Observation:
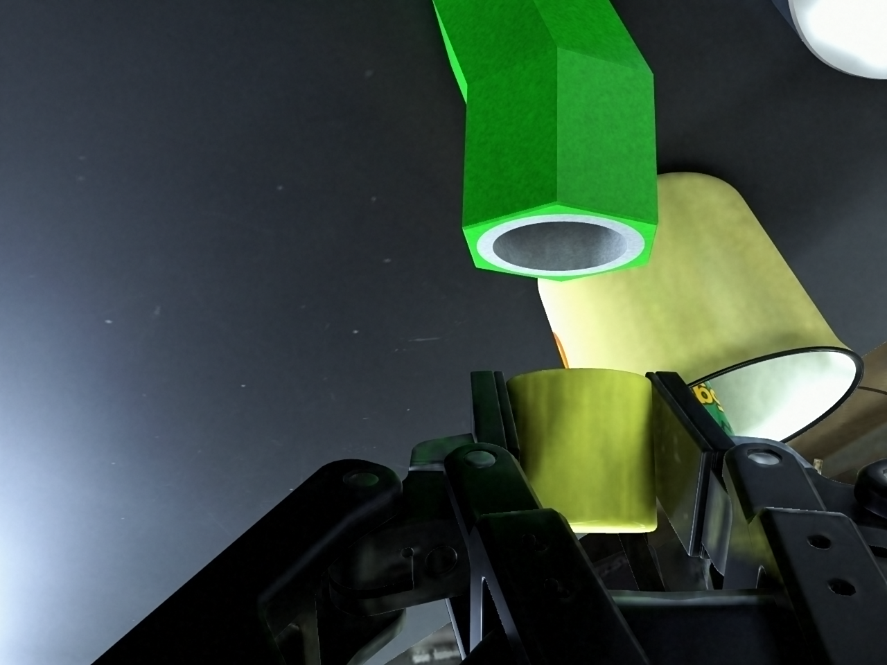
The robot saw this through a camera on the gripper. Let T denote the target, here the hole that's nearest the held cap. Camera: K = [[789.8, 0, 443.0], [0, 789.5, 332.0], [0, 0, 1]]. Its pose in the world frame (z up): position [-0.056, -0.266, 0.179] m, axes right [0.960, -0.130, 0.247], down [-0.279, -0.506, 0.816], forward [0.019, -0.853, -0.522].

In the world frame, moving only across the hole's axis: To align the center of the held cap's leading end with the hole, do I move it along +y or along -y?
-y
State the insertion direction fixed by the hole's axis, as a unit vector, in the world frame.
[0.31, 0.26, -0.91]
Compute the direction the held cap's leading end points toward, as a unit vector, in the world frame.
[0.30, 0.25, -0.92]
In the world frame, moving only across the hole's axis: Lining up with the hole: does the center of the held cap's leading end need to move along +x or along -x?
-x
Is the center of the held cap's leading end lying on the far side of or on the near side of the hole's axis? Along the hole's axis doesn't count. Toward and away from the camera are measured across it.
Near side
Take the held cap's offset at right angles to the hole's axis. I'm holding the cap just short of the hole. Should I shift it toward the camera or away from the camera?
I should shift it away from the camera.
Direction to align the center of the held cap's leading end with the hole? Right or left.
Left
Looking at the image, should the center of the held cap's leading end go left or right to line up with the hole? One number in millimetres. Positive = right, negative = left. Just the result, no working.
-4
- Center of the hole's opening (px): (559, 248)
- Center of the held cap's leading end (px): (577, 384)
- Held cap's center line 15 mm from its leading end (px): (578, 455)
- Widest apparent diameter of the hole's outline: 135 px
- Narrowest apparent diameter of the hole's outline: 49 px
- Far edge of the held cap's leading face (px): (576, 398)
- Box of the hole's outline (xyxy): [493, 221, 627, 270]
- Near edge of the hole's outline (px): (558, 221)
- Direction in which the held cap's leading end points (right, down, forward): [0.03, -0.96, 0.28]
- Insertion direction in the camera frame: [0.04, -0.96, 0.26]
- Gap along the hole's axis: 34 mm
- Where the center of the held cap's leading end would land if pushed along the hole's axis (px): (576, 232)
